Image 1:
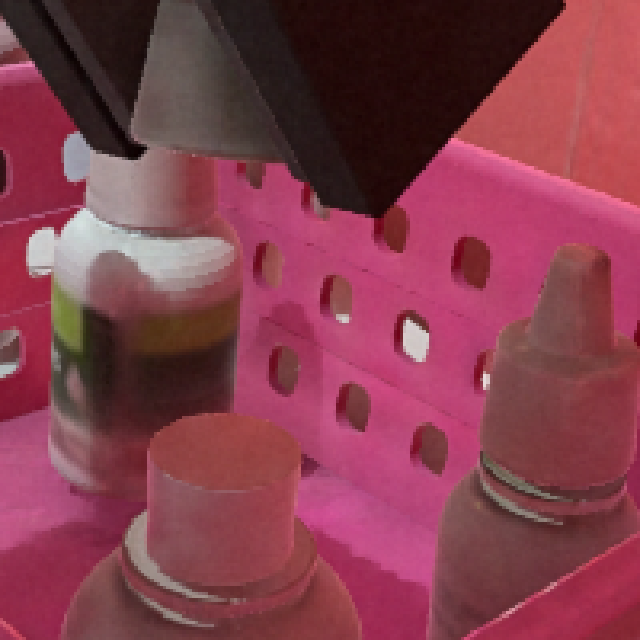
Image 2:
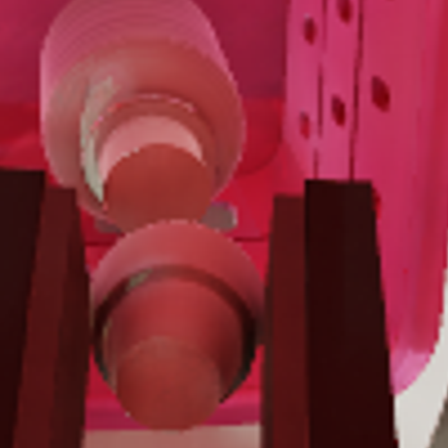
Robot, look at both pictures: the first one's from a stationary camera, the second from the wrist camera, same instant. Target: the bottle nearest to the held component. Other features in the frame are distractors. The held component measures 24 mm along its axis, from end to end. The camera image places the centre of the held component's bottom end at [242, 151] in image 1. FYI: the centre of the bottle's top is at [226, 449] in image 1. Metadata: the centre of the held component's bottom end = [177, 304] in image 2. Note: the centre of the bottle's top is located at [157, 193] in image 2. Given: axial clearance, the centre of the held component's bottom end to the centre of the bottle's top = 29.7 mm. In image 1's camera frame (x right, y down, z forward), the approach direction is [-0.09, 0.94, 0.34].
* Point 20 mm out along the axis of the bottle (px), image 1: [238, 254]
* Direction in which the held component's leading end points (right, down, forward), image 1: [-0.12, 0.99, 0.11]
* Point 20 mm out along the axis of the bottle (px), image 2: [172, 264]
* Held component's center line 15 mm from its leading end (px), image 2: [172, 352]
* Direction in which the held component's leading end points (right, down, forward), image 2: [-0.03, -0.07, 1.00]
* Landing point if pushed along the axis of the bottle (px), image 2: [154, 193]
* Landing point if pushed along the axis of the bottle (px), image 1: [224, 447]
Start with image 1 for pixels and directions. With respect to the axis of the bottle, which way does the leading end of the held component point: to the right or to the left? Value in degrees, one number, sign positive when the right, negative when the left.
-3
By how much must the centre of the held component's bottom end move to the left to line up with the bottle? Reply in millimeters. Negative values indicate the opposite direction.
-0.1
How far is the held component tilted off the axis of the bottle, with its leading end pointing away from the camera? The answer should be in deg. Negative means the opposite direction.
-13
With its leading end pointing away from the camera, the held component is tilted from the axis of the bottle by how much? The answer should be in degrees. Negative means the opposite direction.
-13
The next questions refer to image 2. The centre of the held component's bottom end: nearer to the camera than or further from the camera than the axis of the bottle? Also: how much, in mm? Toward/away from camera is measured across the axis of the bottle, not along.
0.2 mm nearer
